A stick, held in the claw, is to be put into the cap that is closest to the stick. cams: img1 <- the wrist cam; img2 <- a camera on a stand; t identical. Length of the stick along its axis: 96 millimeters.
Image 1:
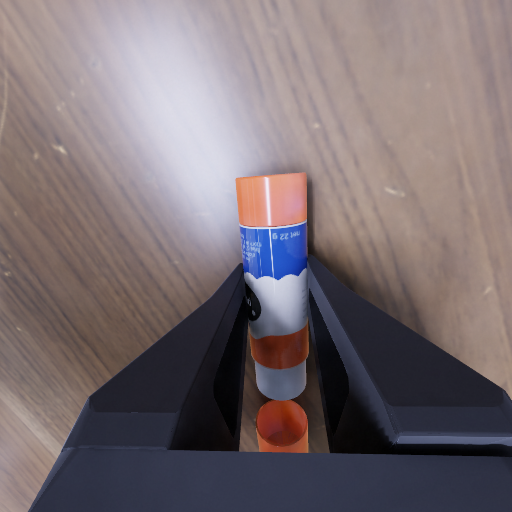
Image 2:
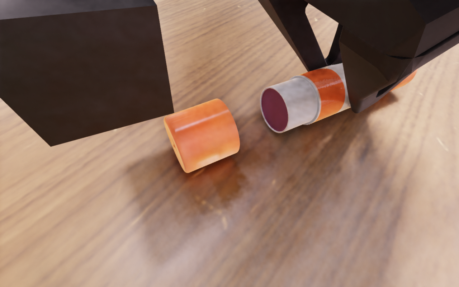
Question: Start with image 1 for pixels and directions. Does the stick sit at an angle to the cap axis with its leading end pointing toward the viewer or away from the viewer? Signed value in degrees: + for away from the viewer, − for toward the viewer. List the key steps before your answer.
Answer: If it were straight, the stick would be seen about 46° from end-on
It's seen about 46° from end-on
Its tail end leans 46 - 46 = 0°
Final answer: 0
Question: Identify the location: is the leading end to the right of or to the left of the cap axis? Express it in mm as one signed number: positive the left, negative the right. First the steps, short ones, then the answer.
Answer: Leading end at (281, 379), cap at (281, 420)
Gap along the axis ≈ 26.7 mm
Pushed straight in, it lands at (284, 420)
Its miss has a component of 3.2 px to the right
Scale that way ≈ 1.91 px/mm
Offset = 3.2 / 1.91 = 1.7 mm
Final answer: -1.7
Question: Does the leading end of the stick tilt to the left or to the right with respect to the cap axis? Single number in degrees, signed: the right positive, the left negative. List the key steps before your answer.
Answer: Leading end at (281, 379)
50 mm back along its center line: (276, 286)
If it were straight, that would be at (273, 287)
The difference has a component of 2.7 px to the right
At about 2.32 px/mm, that's 2.7 / 2.32 = 1.2 mm
Its tail end leans asin(1.2 / 50) = 1° that way, so its leading end points to the left
Final answer: -1
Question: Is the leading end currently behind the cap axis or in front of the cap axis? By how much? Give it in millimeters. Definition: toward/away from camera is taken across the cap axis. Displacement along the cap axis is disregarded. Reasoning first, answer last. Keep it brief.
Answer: Image 1: leading end at (281, 379), cap at (281, 420)
Image 2: leading end at (273, 110), cap at (225, 126)
Let g be the gap along the axis, d the offset away from image 1's camera, and s the offset to the right in image 1
s ≈ 1.7 mm
In image 1 it looks 16.5 mm out along the axis: 0.63 g + 0.78 d - 0.01 s = 16.5
In image 2 it looks 25.6 mm out along the axis: 0.95 g - 0.27 d + 0.18 s = 25.6
Solving: g = 26.5 mm, d = -0.3 mm
Final answer: in front, 0.3 mm
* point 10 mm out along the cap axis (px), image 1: (279, 405)
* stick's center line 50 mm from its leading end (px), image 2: (343, 85)
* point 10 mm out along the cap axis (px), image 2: (243, 119)
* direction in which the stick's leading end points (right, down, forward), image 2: [-0.89, 0.34, -0.31]
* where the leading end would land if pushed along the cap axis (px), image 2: (227, 128)
